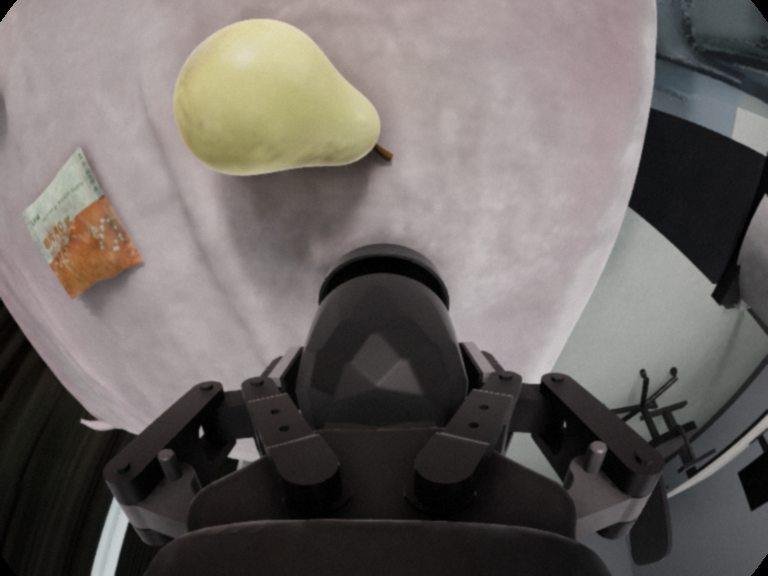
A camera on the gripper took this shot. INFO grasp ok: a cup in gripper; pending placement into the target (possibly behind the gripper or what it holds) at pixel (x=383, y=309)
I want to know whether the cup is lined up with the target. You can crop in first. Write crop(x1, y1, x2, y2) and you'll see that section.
crop(230, 156, 650, 576)
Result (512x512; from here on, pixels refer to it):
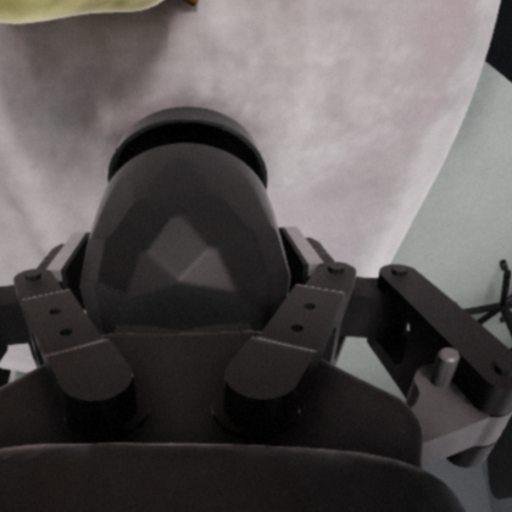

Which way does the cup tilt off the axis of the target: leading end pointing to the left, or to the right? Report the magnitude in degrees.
Left, 1°

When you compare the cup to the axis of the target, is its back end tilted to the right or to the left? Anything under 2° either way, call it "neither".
neither

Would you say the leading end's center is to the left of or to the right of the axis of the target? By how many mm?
Left, 0.3 mm

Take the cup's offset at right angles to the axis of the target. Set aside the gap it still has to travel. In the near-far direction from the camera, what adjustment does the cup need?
Move it farther from the camera.

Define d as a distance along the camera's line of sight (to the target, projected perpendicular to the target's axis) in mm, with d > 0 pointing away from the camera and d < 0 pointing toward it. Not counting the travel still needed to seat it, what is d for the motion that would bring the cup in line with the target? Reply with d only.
9.0

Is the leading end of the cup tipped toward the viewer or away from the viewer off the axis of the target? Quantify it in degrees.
Away, 15°

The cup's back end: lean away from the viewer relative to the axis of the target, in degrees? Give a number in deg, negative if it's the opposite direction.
-15

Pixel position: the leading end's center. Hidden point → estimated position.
(185, 224)

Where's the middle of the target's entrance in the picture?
(187, 187)

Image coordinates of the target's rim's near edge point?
(189, 122)

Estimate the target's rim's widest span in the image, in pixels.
151 px

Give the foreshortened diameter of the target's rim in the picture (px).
114 px

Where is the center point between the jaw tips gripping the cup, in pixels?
(185, 253)

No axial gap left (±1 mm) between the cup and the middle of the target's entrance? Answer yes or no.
No

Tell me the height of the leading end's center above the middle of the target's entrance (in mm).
34.8 mm

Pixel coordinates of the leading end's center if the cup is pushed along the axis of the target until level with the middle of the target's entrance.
(187, 173)
